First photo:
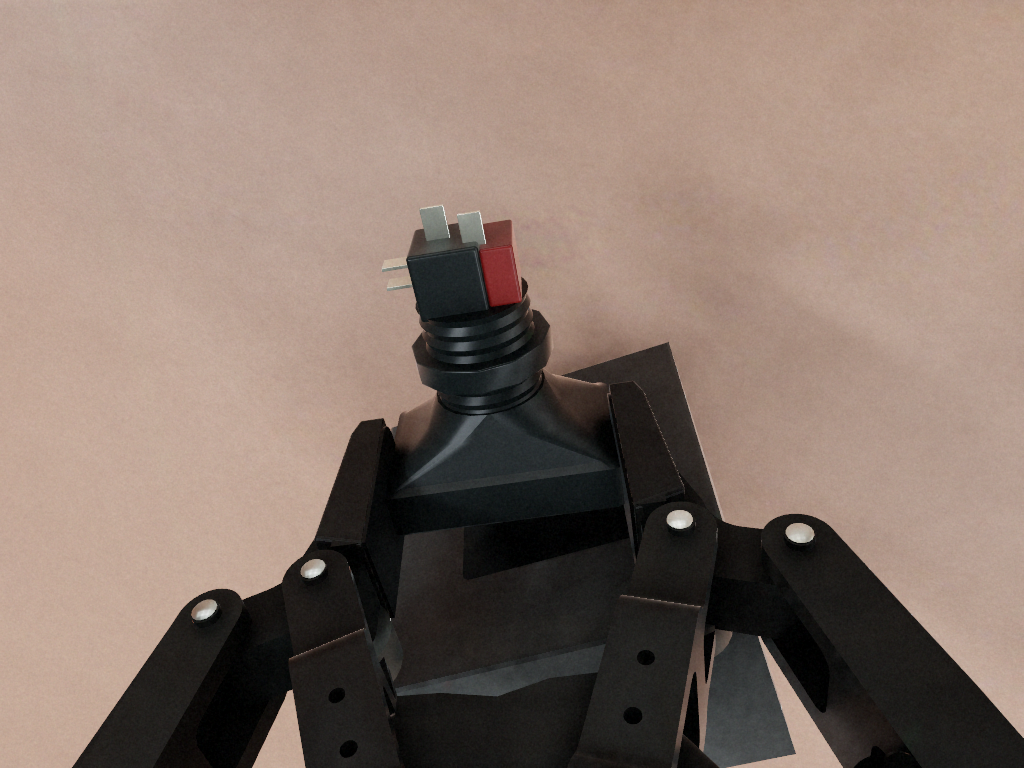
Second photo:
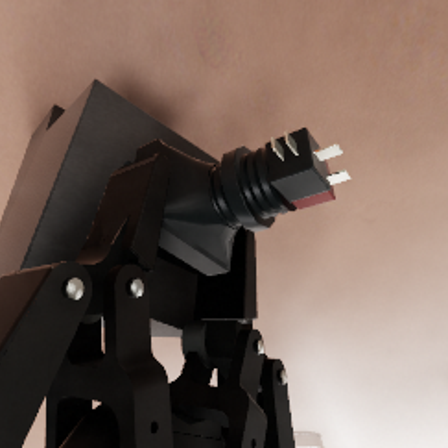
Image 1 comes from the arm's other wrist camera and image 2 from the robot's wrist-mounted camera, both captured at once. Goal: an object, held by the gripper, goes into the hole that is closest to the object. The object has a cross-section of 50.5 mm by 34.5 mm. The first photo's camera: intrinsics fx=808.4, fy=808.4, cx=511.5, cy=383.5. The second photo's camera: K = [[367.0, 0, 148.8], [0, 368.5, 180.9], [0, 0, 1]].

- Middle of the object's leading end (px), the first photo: (509, 474)
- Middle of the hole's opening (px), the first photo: (560, 497)
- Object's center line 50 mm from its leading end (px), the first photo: (467, 275)
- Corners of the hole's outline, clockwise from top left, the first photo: (465, 474), (650, 420), (676, 525), (462, 581)
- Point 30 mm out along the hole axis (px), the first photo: (518, 411)
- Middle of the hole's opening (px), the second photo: (162, 218)
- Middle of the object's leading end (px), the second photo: (173, 214)
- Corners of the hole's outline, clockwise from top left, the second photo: (125, 158), (208, 207), (198, 275), (103, 232)
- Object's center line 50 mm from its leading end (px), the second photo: (295, 172)
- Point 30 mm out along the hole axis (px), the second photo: (209, 201)
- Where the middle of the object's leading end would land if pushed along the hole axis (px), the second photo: (147, 223)
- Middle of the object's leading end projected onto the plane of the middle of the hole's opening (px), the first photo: (535, 522)

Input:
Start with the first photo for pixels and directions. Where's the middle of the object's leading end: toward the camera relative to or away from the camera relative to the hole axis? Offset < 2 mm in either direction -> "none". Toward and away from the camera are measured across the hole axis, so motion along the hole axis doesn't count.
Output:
Toward

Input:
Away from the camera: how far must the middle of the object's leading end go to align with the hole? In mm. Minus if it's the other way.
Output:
3.5

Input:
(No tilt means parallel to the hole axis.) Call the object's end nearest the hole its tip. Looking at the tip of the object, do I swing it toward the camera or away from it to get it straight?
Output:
Away

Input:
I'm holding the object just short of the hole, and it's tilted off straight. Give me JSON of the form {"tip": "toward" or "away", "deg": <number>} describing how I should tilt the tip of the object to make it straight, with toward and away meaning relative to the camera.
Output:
{"tip": "away", "deg": 5}

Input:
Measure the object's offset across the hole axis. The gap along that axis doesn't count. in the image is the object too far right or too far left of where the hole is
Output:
too far left

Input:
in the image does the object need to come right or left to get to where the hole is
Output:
right

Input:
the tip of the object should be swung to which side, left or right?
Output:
right

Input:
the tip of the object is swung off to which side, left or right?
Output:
left

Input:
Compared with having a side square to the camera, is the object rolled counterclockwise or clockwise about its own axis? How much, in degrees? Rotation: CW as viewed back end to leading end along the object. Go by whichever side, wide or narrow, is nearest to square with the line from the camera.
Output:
Clockwise, 7 deg
